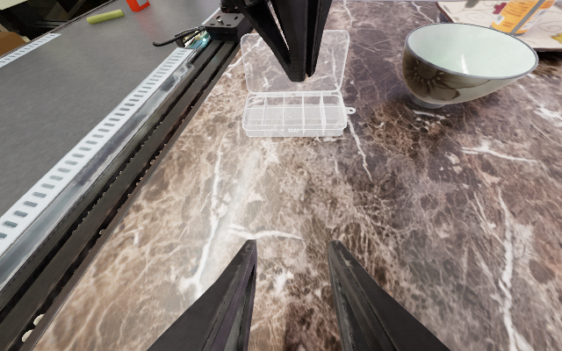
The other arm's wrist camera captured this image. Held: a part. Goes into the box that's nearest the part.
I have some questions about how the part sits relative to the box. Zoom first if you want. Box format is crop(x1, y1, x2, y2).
crop(260, 70, 360, 170)
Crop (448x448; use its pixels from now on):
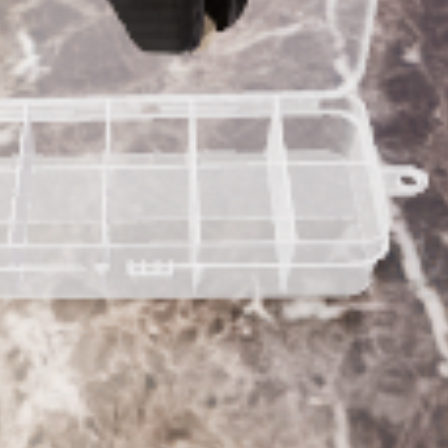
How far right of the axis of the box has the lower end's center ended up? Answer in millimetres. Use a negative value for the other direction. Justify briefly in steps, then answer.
Lower end at [185, 43], box at [150, 204]
Gap along the axis ≈ 48.4 mm
Pushed straight in, it lands at [175, 222]
Its miss has a component of 25.8 px right
Scale that way ≈ 3.72 px/mm
Offset = 25.8 / 3.72 = 6.9 mm
So: 6.9
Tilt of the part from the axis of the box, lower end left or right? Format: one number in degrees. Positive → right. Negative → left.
0
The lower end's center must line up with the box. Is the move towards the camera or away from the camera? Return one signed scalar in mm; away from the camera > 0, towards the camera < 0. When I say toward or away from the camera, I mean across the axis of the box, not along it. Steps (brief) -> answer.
Lower end at [185, 43], box at [150, 204]
Gap along the axis ≈ 48.4 mm
Pushed straight in, it lands at [175, 222]
Its miss has a component of 17.8 px towards the camera
Scale that way ≈ 2.59 px/mm
Offset = 17.8 / 2.59 = 6.9 mm
So: 6.9
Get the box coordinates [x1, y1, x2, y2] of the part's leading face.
[157, 27, 213, 60]
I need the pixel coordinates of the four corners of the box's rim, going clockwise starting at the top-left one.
[107, 168], [193, 166], [197, 243], [104, 244]
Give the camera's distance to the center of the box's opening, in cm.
22.0 cm
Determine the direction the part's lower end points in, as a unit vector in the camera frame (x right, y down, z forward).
[0.05, 0.49, 0.87]
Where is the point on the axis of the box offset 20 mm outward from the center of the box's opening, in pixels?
[151, 139]
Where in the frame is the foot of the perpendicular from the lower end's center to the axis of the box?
[153, 25]
